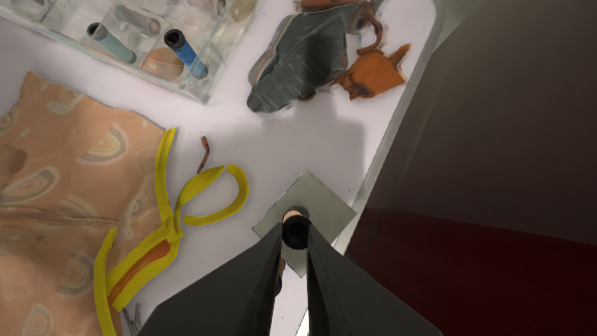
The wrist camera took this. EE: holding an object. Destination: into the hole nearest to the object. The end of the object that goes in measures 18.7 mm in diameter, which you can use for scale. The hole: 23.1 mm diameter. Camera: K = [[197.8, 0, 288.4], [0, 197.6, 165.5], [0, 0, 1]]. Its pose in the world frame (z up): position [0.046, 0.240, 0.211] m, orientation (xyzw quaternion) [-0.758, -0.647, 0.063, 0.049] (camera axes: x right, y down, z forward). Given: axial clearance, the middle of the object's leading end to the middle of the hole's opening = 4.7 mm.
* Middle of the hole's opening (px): [297, 218]
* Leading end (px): [293, 220]
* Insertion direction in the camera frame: [0.03, 0.16, 0.99]
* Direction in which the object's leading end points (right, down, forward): [0.00, 0.18, 0.98]
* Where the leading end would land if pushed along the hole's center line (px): [293, 219]
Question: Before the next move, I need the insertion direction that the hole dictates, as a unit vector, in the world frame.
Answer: [0.00, 0.00, -1.00]
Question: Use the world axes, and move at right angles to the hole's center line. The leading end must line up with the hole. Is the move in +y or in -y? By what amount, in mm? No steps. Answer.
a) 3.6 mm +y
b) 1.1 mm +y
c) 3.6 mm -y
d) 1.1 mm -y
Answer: a
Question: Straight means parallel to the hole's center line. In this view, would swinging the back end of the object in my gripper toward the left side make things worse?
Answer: No
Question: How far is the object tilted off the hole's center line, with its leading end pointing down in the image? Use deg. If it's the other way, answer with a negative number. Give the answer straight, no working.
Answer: +1.2
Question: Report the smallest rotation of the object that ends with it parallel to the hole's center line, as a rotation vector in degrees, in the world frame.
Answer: [2, 1, 0]
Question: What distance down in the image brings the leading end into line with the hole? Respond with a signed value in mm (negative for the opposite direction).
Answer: -0.8
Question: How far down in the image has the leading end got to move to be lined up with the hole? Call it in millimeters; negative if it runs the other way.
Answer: -0.8
